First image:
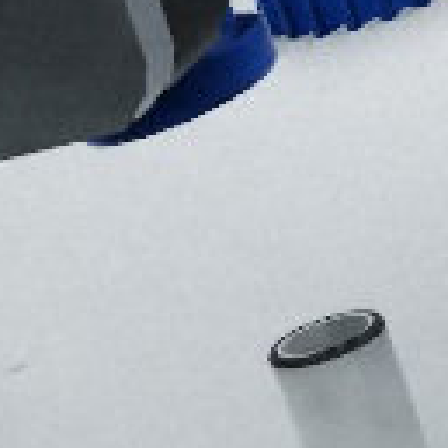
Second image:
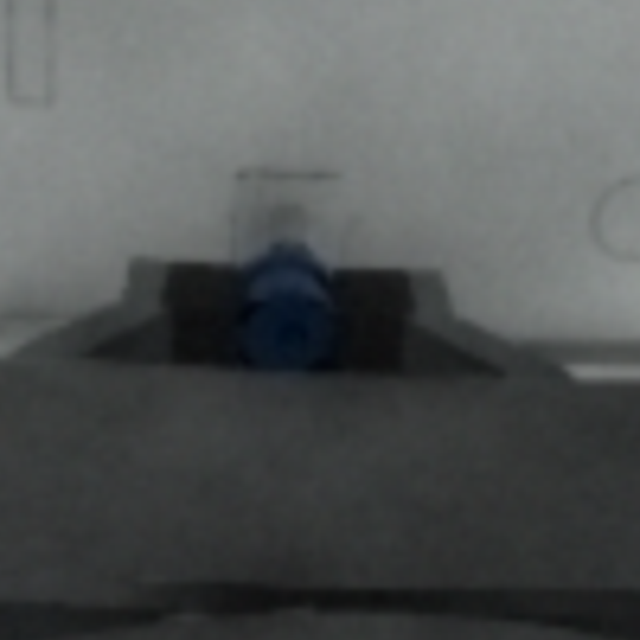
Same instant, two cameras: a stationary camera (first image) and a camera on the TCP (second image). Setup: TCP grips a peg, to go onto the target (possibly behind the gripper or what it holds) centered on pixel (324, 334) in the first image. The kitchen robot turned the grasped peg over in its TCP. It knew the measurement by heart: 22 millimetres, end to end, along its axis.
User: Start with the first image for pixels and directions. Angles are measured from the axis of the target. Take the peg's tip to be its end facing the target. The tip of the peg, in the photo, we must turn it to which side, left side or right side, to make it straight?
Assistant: left

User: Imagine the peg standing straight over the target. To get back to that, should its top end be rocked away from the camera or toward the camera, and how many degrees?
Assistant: Toward the camera, 3 degrees.

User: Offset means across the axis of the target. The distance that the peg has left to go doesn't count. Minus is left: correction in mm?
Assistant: 3.8 mm

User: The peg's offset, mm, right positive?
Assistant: -3.8 mm
